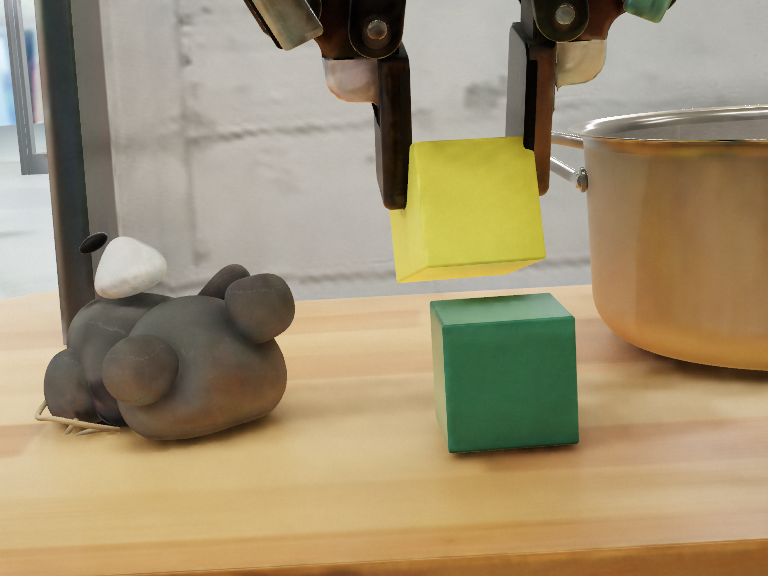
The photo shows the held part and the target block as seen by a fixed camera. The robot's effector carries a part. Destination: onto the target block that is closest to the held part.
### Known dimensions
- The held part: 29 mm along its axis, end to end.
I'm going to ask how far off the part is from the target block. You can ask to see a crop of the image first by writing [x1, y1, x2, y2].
[320, 90, 690, 460]
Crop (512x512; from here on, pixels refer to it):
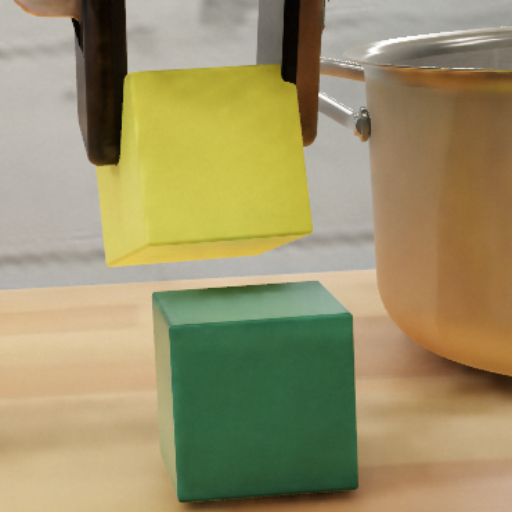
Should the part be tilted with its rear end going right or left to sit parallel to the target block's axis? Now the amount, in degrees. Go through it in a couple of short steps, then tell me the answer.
Lower end at (206, 251)
20 mm back along its center line: (194, 137)
If it were straight, that would be at (201, 135)
The difference has a component of 7.7 px left
At about 5.83 px/mm, that's 7.7 / 5.83 = 1.3 mm
Its rear end leans asin(1.3 / 20) = 4° that way, so its lower end points right
=> right, 4°
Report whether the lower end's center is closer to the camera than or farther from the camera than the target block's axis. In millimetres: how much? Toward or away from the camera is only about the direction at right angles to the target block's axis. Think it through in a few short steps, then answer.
Lower end at (206, 251), target block at (248, 301)
Gap along the axis ≈ 5.8 mm
Pushed straight on, it lands at (208, 284)
Its miss has a component of 19.0 px farther from the camera
Scale that way ≈ 1.16 px/mm
Offset = 19.0 / 1.16 = 16.4 mm
=> farther, 16.4 mm
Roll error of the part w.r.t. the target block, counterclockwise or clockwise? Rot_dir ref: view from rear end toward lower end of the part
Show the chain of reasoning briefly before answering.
Across its lower end, its midline runs from (126, 257) to (286, 244)
Matched to the target block, that would run from (123, 259) to (289, 242)
So it's rolled about 11° counterclockwise
=> counterclockwise
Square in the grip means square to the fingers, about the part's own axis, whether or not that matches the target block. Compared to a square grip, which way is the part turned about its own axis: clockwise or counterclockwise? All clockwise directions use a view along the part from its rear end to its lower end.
counterclockwise
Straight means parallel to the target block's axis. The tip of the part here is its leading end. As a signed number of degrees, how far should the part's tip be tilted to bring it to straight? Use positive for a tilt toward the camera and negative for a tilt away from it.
-16°
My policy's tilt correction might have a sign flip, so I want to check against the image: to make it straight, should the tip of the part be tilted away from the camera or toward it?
The tip should be tilted away from the camera.
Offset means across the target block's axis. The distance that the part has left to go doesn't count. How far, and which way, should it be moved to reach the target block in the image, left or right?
6.5 mm right
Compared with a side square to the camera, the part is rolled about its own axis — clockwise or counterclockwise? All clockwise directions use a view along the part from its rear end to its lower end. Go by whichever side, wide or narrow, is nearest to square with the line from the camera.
counterclockwise
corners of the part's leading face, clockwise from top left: (105, 267), (148, 246), (314, 233), (259, 255)
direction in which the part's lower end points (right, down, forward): [0.10, 0.99, -0.10]
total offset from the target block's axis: 17.6 mm
